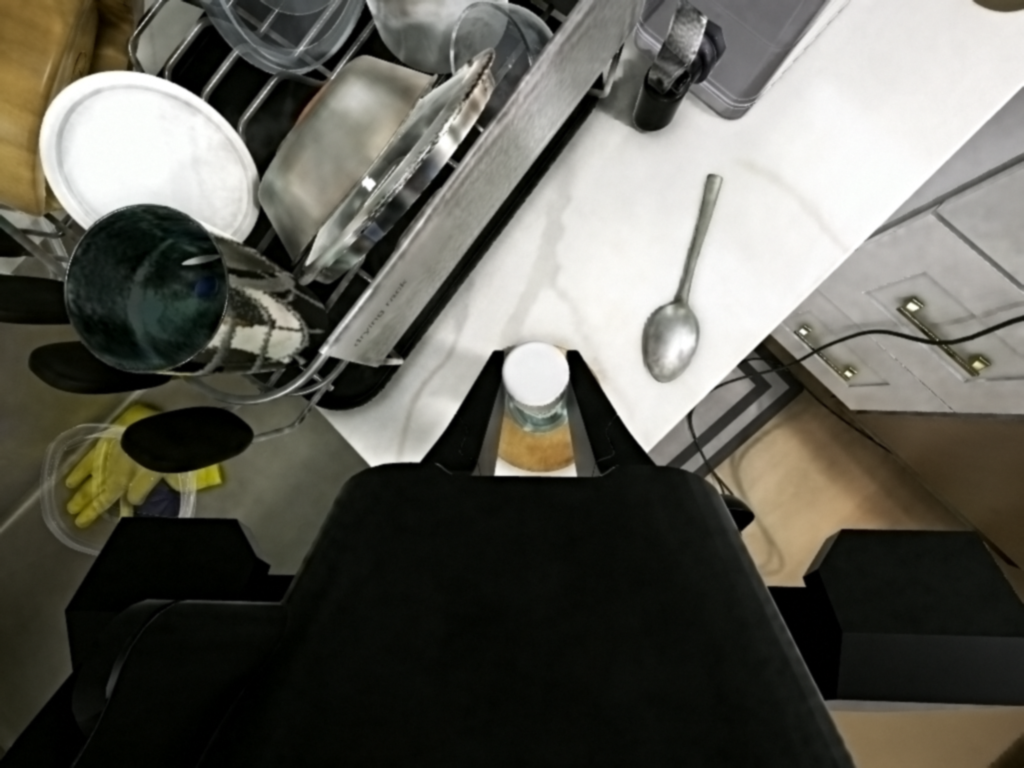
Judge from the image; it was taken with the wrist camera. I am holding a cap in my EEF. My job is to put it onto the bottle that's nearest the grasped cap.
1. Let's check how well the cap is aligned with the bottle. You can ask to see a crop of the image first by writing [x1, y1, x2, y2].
[480, 340, 590, 450]
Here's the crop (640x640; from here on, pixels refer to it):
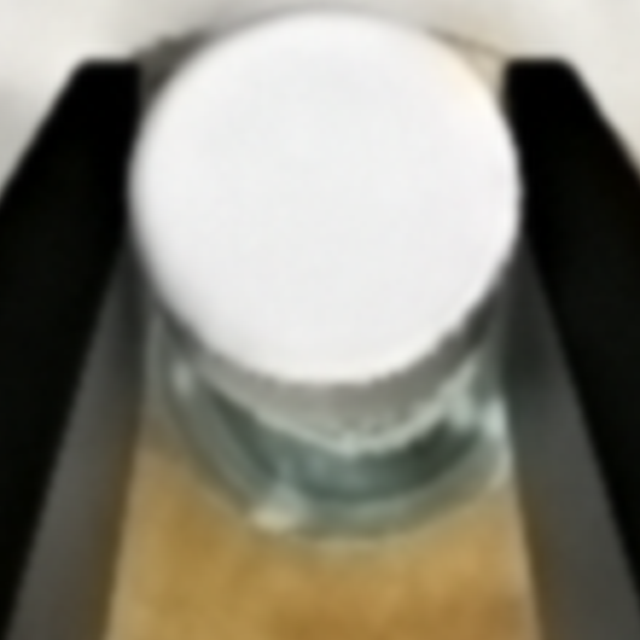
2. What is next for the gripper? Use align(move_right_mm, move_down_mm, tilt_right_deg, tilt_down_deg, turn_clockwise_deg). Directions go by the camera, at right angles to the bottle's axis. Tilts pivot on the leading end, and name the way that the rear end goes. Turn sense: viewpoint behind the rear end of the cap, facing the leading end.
align(1.1, 4.9, 0, 7, 0)
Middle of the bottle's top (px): [346, 330]
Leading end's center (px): [326, 252]
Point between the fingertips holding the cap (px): [294, 114]
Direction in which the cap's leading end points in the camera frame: [0.07, 0.17, 0.98]
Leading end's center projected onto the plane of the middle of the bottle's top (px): [331, 263]
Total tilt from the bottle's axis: 7°
